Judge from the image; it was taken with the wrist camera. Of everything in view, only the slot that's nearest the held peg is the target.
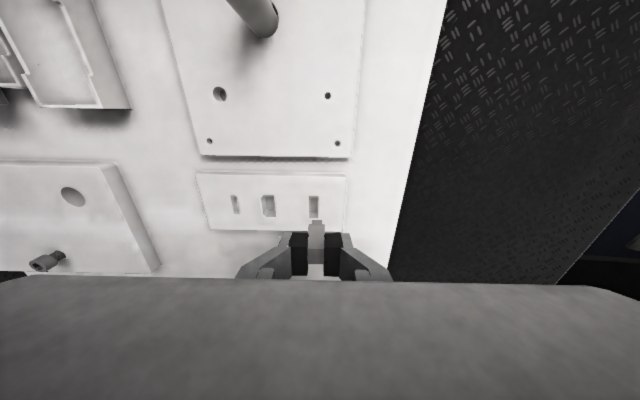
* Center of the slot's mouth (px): [313, 207]
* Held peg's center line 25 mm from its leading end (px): [315, 255]
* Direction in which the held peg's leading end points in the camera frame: [0.01, -0.33, 0.94]
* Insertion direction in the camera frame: [0.01, -0.43, 0.90]
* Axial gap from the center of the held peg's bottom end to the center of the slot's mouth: 35.3 mm
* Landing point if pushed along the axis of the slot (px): [318, 207]
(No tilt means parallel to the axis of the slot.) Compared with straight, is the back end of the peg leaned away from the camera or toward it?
Toward the camera
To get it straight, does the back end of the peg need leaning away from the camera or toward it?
Away from the camera
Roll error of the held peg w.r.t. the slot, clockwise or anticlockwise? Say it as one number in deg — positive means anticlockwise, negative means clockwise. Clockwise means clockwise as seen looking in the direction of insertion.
+1
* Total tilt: 6°
